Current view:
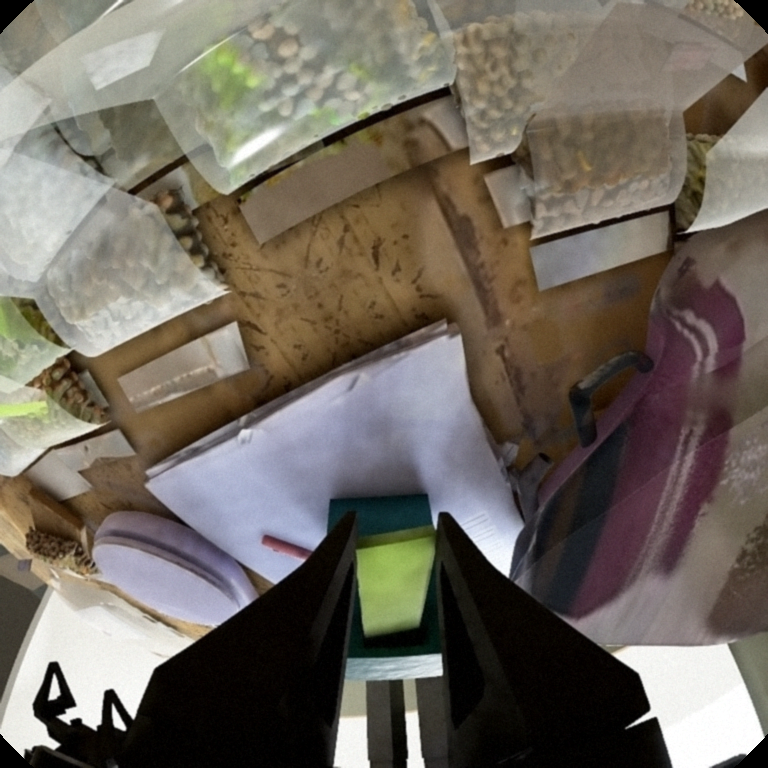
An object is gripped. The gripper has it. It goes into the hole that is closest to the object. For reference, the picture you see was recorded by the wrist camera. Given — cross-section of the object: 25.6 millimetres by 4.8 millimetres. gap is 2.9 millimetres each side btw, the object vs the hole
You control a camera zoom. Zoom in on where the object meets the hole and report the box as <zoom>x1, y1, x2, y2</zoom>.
<zoom>310, 510, 480, 680</zoom>
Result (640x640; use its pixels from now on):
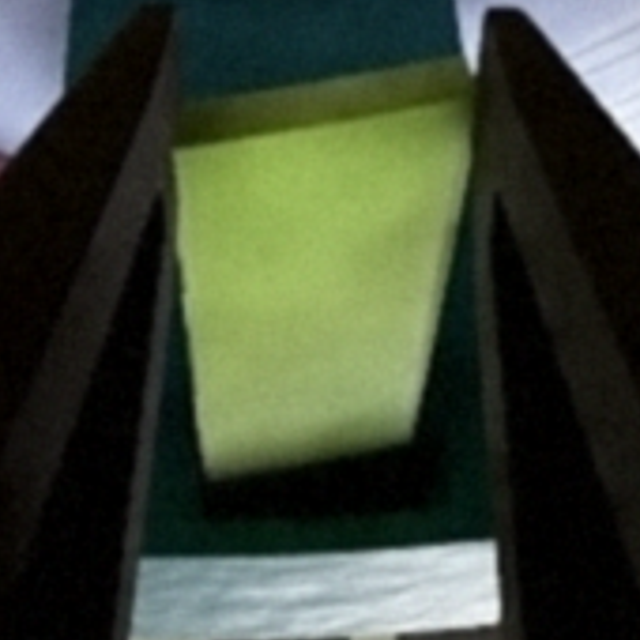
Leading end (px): (306,446)
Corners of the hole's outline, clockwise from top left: (191,446), (443,433), (453,507), (191,521)
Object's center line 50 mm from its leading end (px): (316,258)
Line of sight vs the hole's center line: 19°
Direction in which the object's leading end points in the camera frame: [0.00, 0.87, 0.49]
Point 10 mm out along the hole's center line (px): (321,452)
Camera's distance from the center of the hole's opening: 17.8 cm
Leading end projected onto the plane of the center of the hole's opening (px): (306,448)
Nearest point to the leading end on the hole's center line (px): (320,477)
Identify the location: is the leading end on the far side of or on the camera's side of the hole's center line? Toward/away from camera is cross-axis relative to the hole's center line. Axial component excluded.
Far side
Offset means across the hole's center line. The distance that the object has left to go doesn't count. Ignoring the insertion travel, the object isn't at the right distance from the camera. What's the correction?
Bring it closer to the camera.
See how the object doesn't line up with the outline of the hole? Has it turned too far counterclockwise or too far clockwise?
counterclockwise
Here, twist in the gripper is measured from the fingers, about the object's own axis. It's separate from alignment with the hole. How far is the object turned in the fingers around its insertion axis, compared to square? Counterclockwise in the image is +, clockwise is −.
14°
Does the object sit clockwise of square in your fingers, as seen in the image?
No
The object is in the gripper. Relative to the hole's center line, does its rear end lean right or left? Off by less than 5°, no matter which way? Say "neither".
neither
